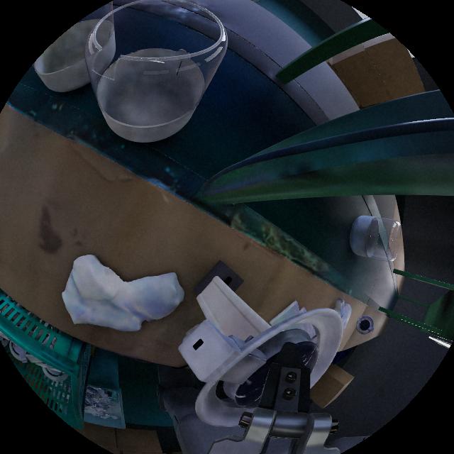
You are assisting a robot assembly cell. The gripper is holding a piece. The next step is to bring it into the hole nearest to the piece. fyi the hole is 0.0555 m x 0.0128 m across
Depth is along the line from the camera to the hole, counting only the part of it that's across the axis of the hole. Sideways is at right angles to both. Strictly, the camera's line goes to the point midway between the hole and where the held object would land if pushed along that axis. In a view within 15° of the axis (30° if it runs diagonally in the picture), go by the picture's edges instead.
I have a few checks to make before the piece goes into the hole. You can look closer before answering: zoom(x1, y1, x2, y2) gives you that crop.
zoom(150, 240, 290, 380)
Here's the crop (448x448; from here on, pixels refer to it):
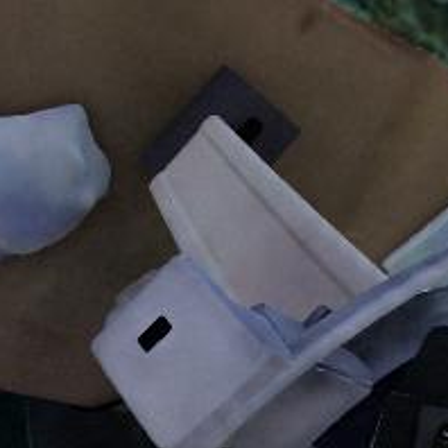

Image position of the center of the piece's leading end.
(185, 155)

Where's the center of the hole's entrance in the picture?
(225, 157)

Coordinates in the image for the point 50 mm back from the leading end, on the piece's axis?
(216, 199)

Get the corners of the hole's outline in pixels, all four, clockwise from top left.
(252, 113), (266, 126), (199, 198), (184, 187)

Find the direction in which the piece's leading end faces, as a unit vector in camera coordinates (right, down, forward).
[-0.37, -0.07, 0.93]

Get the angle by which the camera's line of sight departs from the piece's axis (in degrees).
28 deg

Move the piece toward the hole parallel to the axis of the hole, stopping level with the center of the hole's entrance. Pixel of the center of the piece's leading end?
(180, 148)

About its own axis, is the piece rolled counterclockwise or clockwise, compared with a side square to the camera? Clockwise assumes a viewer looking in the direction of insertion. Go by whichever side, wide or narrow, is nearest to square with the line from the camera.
Counterclockwise

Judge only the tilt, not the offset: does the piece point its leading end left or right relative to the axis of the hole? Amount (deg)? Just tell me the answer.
Right, 1 deg

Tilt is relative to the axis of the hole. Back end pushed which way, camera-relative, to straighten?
Away from the camera.

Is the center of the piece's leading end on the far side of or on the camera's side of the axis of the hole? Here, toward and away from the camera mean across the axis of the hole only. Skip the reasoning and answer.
Camera's side

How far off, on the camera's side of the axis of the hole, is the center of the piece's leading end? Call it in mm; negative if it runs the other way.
22.4
